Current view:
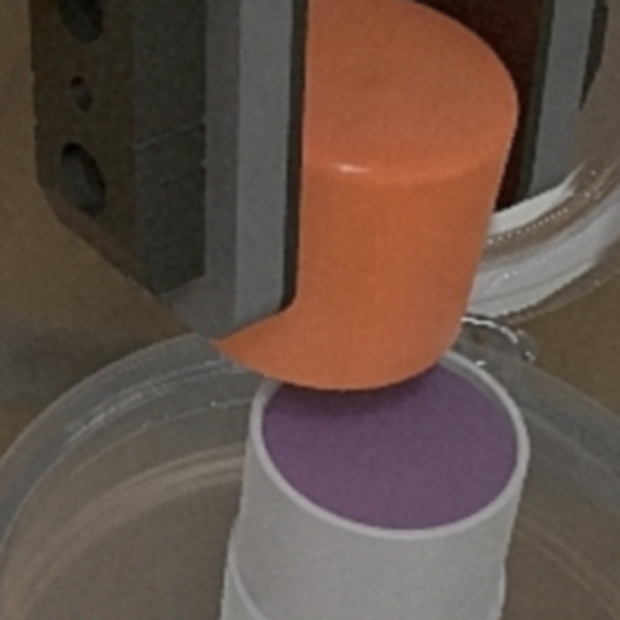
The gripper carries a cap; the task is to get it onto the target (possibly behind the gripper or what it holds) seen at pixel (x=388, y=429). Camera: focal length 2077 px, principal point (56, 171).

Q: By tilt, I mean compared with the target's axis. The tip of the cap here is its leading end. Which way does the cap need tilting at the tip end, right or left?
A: Right
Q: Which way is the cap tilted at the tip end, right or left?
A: Left
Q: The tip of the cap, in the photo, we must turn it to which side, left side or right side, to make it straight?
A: right
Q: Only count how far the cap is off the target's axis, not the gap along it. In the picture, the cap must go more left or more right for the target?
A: More right
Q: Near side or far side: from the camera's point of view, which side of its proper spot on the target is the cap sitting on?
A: Far side
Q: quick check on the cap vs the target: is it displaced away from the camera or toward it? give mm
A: away from the camera, 10.7 mm
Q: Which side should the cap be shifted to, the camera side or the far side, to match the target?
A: The camera side, 10.7 mm.
